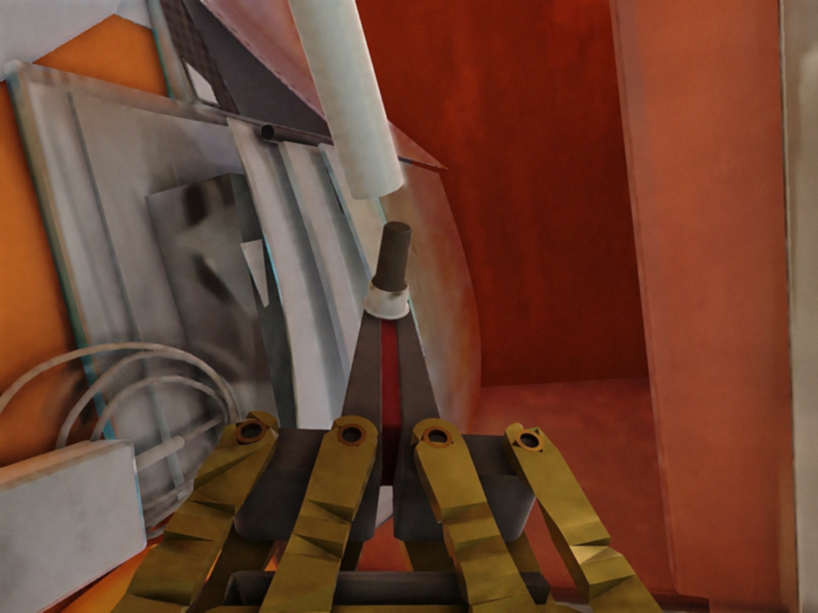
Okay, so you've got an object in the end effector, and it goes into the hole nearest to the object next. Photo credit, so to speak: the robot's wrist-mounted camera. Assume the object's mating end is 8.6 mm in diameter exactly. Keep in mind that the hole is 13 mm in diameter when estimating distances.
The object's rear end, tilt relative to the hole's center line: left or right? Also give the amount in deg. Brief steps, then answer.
Leading end at (398, 226)
20 mm back along its center line: (389, 286)
If it were straight, that would be at (415, 286)
The difference has a component of 25.9 px left
At about 3.24 px/mm, that's 25.9 / 3.24 = 8.0 mm
Its rear end leans asin(8.0 / 20) = 24° that way, so its leading end points right
Answer: Left, 24°

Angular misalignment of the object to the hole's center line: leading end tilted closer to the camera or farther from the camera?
Closer
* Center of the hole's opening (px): (377, 189)
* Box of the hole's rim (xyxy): [354, 180, 400, 198]
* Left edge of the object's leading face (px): (383, 225)
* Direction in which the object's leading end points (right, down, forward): [0.15, -0.84, -0.53]
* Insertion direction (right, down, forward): [-0.26, -0.83, -0.49]
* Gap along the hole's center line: 11.7 mm
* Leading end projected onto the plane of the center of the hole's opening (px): (386, 186)
